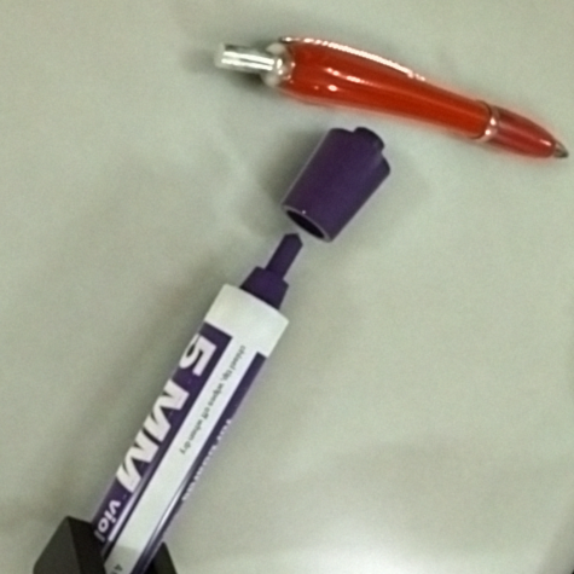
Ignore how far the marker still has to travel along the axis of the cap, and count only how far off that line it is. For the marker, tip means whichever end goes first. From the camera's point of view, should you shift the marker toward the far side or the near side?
The far side

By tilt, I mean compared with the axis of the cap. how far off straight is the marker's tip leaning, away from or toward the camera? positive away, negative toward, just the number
+2°

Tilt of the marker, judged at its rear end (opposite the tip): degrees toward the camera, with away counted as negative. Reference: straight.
2°

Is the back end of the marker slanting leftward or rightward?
It slants rightward.
